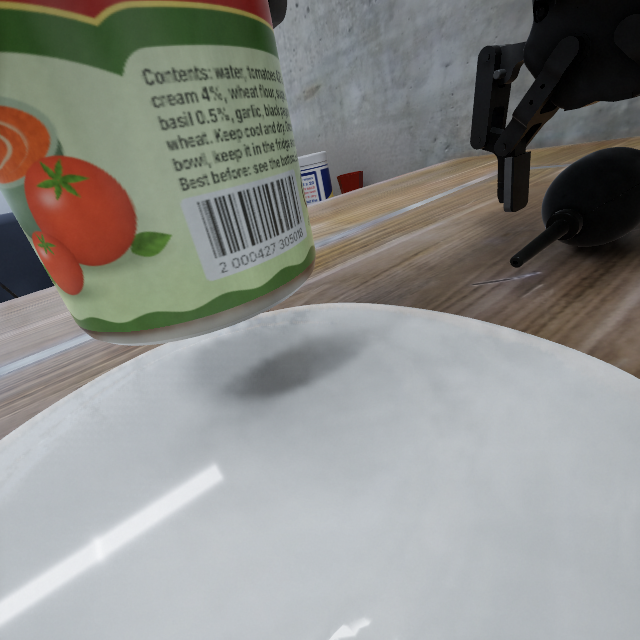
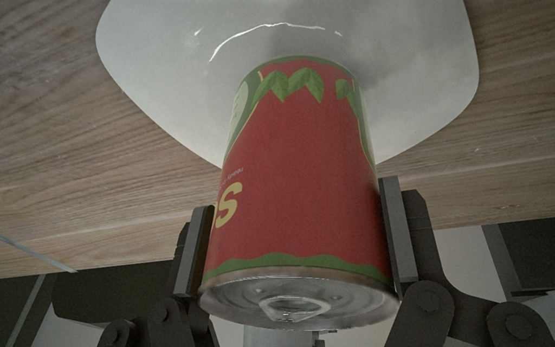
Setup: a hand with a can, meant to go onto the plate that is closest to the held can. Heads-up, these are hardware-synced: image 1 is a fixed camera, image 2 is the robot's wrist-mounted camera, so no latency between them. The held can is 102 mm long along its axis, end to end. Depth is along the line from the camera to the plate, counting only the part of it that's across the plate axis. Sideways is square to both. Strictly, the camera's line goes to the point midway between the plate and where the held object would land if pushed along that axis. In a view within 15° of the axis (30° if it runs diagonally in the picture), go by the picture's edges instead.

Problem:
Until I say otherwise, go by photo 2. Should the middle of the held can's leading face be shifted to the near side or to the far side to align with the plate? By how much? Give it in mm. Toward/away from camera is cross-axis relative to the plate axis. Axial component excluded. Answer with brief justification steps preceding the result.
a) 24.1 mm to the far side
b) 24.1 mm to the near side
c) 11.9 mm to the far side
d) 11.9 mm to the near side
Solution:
Photo 2: leading end at [298, 105], plate at [287, 103]
Photo 1: leading end at [208, 289], plate at [217, 422]
Let g be the gap along the axis, d the offset away from photo 2's camera, and s the offset to the right in photo 2
s ≈ 6.4 mm
In photo 2 it looks 0.5 mm out along the axis: 0.65 g + 0.76 d - 0.02 s = 0.5
In photo 1 it looks 36.1 mm out along the axis: 0.81 g - 0.56 d - 0.16 s = 36.1
Solving: g = 29.2 mm, d = -24.1 mm
=> a
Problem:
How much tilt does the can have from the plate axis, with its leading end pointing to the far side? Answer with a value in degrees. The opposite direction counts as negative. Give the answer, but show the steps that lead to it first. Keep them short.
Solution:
If it were straight, the can would be seen about 41° from end-on
It's seen about 43° from end-on
Its tail end leans 43 - 41 = 2° to the far side, so its leading end points to the near side
=> -2
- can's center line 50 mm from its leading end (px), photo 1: [138, 90]
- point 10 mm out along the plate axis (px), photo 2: [286, 114]
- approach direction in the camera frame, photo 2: [0.06, -0.79, 0.61]
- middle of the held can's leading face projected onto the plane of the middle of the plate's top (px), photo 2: [300, 71]
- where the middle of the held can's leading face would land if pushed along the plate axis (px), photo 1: [238, 369]
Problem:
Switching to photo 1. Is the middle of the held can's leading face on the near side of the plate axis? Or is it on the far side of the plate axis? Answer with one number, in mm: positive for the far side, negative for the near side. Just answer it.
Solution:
22.4
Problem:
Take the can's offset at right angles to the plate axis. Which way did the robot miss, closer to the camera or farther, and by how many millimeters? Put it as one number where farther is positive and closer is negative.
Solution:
+22.4 mm
